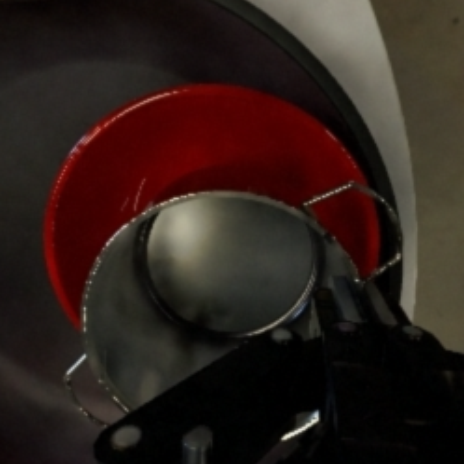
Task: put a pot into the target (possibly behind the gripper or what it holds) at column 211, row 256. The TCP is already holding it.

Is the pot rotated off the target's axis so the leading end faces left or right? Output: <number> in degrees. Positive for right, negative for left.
0
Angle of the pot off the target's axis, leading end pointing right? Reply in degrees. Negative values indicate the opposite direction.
0
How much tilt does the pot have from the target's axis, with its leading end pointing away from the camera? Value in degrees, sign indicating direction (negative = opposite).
4
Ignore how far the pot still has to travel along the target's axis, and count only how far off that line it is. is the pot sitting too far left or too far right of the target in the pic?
too far right
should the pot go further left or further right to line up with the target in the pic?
further left
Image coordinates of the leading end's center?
(229, 257)
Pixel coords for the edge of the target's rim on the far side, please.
(198, 385)
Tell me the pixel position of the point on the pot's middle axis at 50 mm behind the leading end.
(226, 306)
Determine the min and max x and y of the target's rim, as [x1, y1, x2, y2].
[54, 97, 369, 386]
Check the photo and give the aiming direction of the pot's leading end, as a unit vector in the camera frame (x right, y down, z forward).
[0.01, -0.25, 0.97]
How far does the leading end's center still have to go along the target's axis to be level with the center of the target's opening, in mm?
4 mm
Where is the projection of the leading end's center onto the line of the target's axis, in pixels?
(210, 260)
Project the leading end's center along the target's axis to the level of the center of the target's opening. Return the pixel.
(229, 254)
